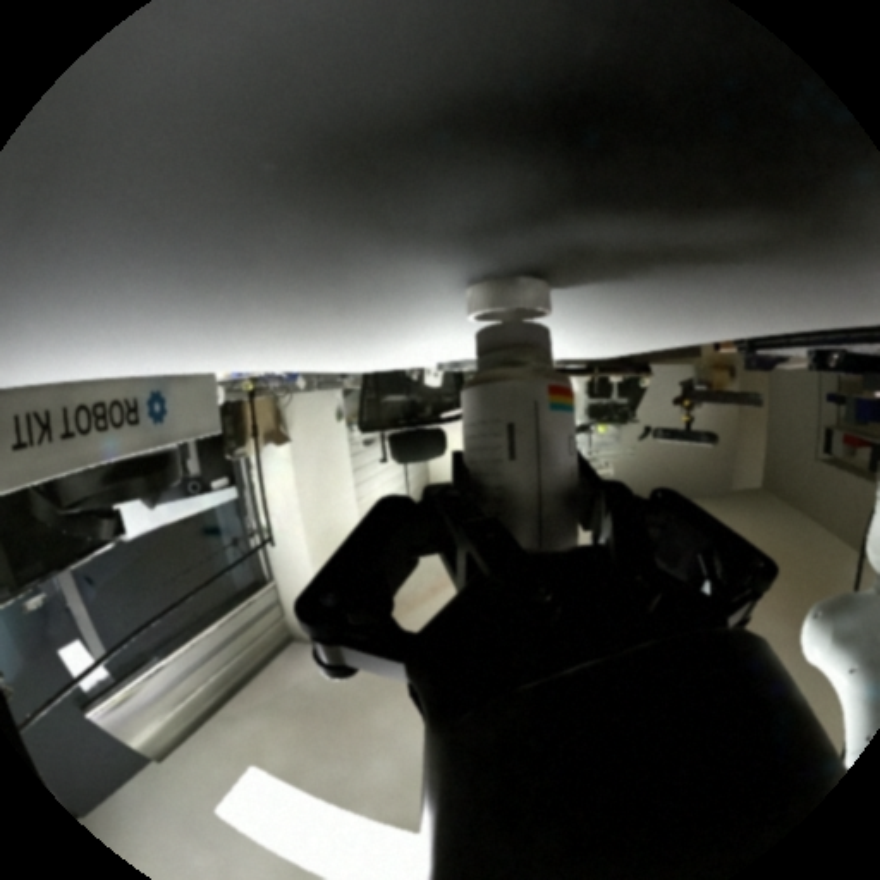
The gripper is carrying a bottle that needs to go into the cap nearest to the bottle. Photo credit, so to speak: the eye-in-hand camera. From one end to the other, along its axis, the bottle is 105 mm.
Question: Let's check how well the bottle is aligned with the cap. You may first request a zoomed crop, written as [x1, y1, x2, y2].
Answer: [370, 290, 700, 620]
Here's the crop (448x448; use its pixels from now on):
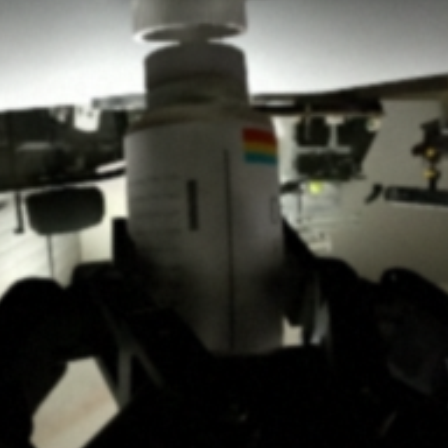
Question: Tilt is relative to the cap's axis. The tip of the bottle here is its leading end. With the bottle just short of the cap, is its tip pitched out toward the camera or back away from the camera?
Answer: Back away from the camera
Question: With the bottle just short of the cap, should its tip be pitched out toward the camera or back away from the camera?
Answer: Out toward the camera
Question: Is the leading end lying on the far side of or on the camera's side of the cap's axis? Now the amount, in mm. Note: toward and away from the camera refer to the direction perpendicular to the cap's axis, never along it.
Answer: Unclear from this view: probably between 6.0 mm to the camera's side and 14.0 mm to the far side. A closer look or another angle would help.
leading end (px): (194, 60)
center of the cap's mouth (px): (190, 34)
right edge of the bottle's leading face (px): (245, 57)
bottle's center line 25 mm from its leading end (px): (199, 131)
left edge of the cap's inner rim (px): (139, 38)
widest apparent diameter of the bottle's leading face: 102 px
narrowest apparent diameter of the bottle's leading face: 34 px
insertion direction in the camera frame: [-0.07, -0.98, -0.16]
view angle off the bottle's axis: 71°
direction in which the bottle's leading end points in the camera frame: [-0.03, -1.00, 0.06]
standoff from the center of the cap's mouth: 9.3 mm
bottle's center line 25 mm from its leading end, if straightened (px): (199, 133)
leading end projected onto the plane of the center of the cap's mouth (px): (192, 33)
